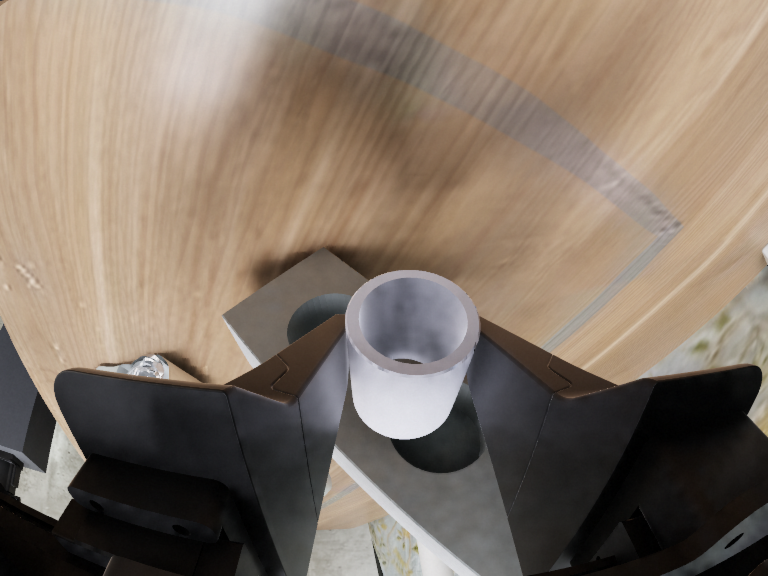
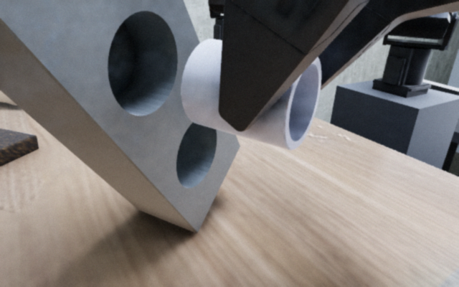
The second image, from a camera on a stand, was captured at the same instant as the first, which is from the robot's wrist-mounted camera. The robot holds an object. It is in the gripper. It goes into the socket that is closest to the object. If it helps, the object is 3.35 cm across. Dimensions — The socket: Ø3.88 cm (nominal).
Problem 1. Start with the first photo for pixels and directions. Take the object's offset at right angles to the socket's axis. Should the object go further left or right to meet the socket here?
right
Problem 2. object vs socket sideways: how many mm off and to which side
14.3 mm, left
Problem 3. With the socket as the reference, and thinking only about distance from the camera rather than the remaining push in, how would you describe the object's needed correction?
Closer to the camera
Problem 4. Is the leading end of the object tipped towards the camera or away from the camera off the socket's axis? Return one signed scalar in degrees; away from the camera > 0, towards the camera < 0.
-1
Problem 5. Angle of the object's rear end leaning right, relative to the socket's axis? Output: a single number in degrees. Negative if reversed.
3
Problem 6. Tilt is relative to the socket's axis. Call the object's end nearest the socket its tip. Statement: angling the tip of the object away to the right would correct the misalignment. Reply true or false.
true
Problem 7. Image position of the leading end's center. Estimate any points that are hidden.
(403, 392)
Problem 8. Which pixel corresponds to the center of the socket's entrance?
(440, 422)
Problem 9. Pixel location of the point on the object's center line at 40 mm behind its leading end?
(413, 318)
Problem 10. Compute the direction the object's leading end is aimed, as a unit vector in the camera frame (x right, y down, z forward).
[-0.02, 0.67, 0.74]
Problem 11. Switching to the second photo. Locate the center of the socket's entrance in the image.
(147, 65)
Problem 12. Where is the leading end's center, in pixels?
(207, 82)
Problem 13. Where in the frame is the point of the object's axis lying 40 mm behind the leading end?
(302, 103)
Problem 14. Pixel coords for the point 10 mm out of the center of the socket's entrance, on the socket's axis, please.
(168, 69)
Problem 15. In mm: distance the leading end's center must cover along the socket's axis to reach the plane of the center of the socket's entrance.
18.9 mm
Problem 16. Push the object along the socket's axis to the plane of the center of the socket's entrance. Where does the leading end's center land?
(168, 75)
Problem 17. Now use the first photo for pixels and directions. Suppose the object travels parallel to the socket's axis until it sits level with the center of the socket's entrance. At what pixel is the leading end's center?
(402, 414)
